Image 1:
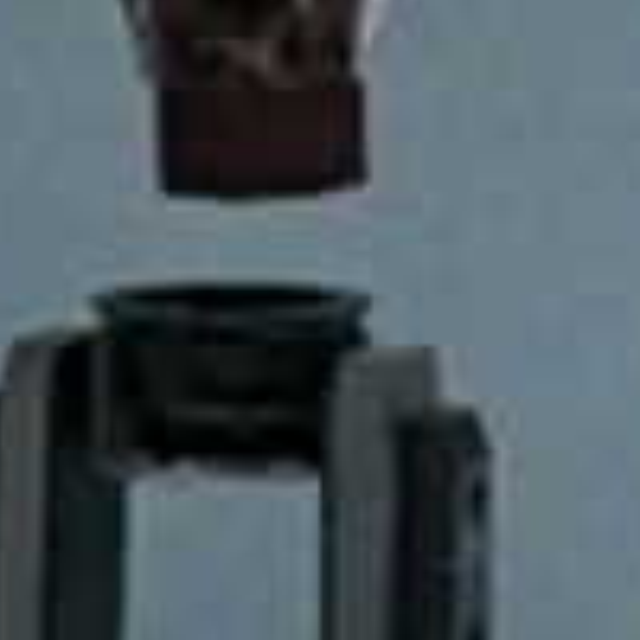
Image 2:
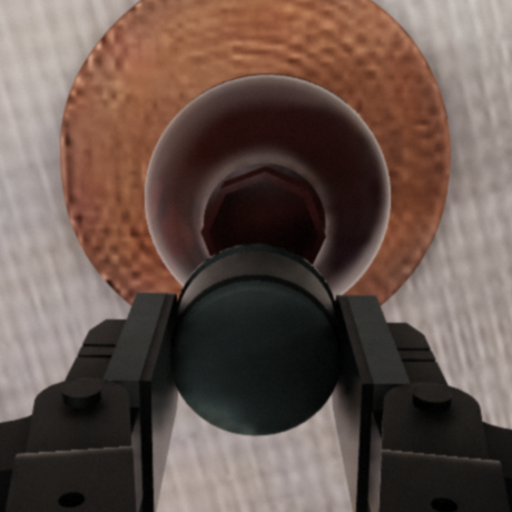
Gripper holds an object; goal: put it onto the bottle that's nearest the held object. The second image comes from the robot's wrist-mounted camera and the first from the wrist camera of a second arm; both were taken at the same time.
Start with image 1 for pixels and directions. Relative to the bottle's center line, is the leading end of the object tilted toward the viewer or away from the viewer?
Away

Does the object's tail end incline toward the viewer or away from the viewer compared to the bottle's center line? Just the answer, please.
Toward

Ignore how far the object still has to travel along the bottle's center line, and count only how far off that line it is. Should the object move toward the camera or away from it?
away

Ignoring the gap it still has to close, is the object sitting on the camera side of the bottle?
Yes

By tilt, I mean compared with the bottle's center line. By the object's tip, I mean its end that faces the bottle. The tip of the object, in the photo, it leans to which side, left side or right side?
right

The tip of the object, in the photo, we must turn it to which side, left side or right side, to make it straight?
left
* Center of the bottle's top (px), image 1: (262, 182)
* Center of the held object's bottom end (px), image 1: (232, 297)
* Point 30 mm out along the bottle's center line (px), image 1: (274, 449)
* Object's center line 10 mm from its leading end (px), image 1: (231, 391)
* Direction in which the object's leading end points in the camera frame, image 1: [0.02, -1.00, -0.07]
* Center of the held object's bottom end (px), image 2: (256, 321)
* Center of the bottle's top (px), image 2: (263, 233)
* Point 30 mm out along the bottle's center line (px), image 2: (259, 264)
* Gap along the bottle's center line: 9.4 mm
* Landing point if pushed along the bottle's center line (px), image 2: (257, 308)
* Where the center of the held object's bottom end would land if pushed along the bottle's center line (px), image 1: (227, 210)

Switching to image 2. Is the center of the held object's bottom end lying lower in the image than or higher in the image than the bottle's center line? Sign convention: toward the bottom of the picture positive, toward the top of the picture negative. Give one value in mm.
14.7

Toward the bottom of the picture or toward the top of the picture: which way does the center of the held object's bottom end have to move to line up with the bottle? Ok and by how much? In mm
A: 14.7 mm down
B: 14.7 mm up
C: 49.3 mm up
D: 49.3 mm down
B
